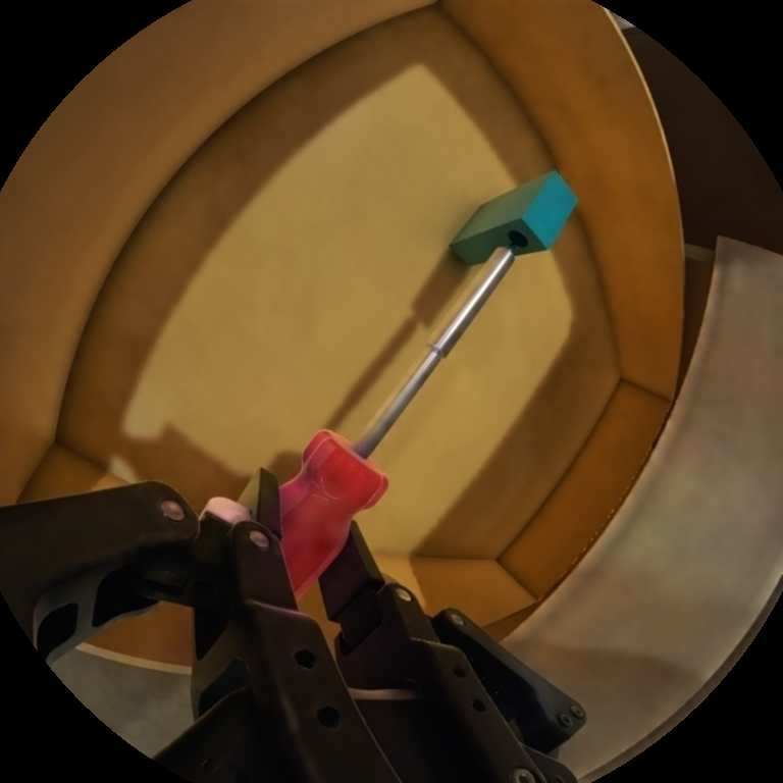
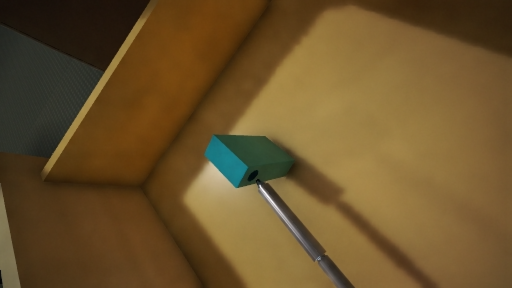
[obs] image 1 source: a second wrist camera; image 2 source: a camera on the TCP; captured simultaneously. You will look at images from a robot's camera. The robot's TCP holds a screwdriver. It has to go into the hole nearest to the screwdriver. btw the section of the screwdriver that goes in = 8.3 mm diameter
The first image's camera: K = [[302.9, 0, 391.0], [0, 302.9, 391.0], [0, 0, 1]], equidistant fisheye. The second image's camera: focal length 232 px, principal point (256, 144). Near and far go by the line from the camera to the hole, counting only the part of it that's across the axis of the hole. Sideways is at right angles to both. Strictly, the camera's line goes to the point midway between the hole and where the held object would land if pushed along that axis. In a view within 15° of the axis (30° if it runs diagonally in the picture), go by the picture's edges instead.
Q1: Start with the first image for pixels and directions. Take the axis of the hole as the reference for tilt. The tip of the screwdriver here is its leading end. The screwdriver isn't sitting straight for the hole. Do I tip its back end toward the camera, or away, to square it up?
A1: Away
